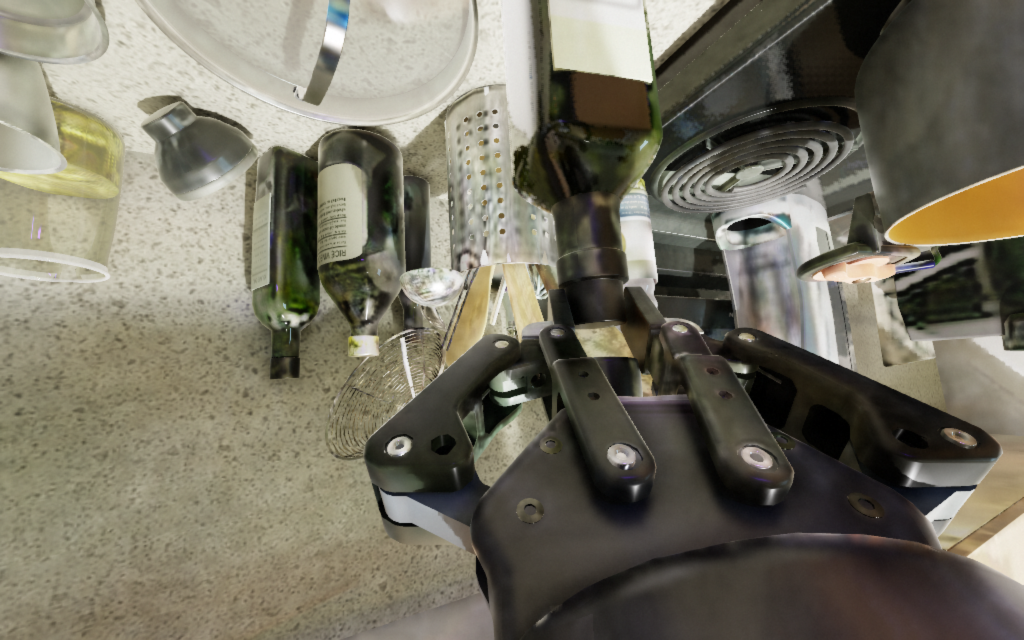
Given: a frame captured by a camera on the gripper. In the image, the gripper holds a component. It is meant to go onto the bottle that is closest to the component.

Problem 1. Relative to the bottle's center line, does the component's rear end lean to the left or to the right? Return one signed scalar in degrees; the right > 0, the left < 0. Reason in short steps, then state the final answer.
Leading end at [600, 361]
10 mm back along its center line: [602, 386]
If it were straight, that would be at [603, 386]
The difference has a component of 0.8 px to the left
At about 2.56 px/mm, that's 0.8 / 2.56 = 0.3 mm
Its rear end leans asin(0.3 / 10) = 2° that way, so its leading end points to the right
So: -2

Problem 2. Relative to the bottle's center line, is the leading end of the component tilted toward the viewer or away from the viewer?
away

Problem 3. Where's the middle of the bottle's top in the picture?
[597, 325]

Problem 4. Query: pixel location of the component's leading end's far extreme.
[600, 365]

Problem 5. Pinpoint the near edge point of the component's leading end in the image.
[600, 356]

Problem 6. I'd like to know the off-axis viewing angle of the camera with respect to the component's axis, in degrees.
83

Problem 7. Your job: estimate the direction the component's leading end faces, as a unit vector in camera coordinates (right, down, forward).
[-0.01, -0.97, 0.23]

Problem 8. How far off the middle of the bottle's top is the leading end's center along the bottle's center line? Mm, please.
15.2 mm

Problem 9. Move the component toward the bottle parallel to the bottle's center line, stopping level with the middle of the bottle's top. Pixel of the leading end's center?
[596, 324]

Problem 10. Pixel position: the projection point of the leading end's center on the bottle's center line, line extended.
[600, 361]
